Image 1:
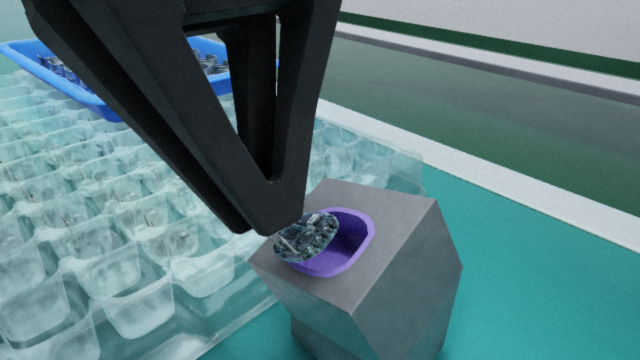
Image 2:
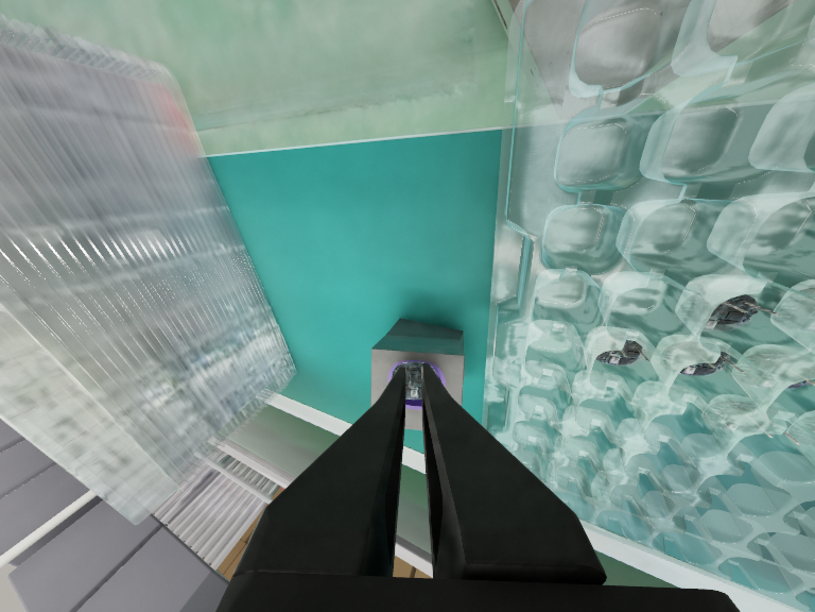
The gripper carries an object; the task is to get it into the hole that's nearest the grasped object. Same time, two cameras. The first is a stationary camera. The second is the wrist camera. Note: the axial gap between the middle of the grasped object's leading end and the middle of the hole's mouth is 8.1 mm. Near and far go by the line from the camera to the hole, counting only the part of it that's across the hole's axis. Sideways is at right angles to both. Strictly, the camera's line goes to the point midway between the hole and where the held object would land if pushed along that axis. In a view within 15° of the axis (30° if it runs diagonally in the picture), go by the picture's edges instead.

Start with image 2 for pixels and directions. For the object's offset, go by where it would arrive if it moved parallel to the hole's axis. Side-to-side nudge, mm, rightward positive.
1.7 mm
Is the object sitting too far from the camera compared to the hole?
No
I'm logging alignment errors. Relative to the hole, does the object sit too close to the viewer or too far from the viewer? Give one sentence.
It sits too close to the viewer.
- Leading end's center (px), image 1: (306, 236)
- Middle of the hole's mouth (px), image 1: (327, 239)
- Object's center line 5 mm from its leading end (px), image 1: (298, 225)
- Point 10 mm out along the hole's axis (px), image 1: (315, 218)
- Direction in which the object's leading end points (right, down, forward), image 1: [0.50, 0.75, 0.43]
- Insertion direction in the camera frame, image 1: [0.43, 0.74, 0.52]
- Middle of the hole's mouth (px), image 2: (415, 385)
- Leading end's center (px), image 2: (413, 380)
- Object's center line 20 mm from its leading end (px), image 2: (413, 399)
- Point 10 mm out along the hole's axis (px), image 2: (413, 393)
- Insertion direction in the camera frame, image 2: [0.15, -0.10, 0.98]
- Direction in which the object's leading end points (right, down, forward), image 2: [0.03, -0.11, 0.99]
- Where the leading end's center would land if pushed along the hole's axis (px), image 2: (415, 374)
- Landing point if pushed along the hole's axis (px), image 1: (316, 252)
